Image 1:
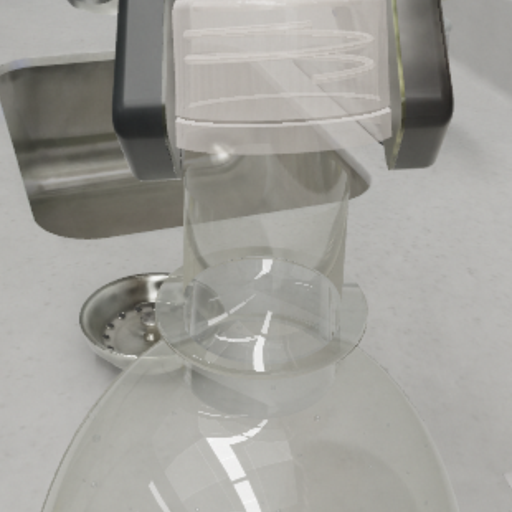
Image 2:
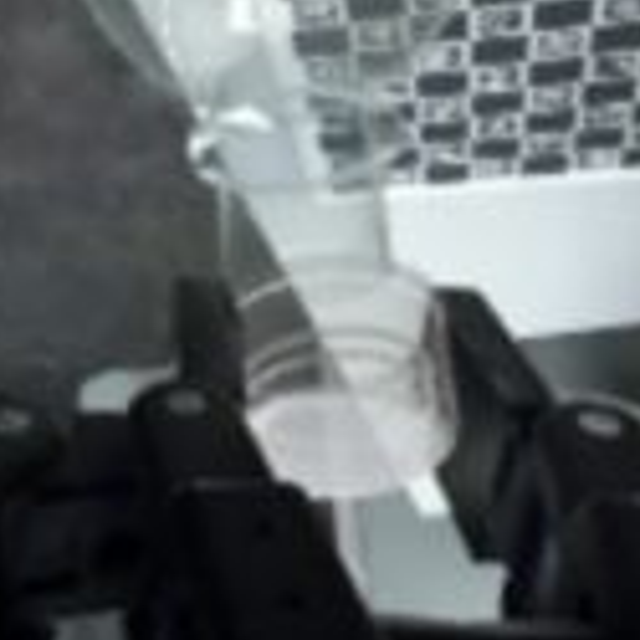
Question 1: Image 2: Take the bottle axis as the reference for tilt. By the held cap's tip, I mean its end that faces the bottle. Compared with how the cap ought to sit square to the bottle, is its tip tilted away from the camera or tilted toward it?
Away from the camera

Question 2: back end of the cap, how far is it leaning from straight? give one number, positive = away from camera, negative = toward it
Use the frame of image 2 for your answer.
-17°

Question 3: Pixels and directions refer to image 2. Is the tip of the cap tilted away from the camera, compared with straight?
Yes

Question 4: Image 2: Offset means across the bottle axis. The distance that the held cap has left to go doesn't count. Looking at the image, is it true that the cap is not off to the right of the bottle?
No

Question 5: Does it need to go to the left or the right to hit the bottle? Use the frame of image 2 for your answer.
left
